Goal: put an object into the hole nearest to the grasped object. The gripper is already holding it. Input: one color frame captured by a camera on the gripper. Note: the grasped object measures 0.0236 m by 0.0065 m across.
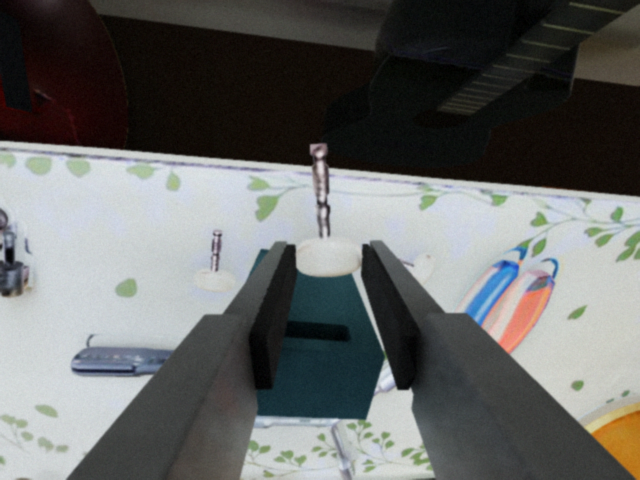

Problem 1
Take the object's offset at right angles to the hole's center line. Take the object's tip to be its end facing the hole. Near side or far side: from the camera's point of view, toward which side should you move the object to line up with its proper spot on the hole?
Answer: Near side

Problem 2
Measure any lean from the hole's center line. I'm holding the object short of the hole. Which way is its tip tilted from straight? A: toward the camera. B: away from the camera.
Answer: B

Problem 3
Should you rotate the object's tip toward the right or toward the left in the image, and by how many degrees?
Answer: Toward the left, 12°

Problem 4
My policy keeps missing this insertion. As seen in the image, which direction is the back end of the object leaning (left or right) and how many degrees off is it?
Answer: Left, 12 degrees

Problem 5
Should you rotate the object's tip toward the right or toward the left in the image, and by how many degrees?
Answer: Toward the left, 12°

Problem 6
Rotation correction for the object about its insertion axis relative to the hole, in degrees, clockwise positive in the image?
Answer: -5

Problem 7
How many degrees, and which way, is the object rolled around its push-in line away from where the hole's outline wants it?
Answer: 5° clockwise.

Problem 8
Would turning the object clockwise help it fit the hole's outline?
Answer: No.

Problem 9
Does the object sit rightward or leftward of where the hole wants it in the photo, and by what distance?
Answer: Rightward, 1.9 mm

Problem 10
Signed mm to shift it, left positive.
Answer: 1.9 mm

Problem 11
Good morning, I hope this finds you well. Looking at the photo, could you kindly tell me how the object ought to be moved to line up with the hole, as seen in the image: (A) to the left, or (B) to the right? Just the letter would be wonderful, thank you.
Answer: A
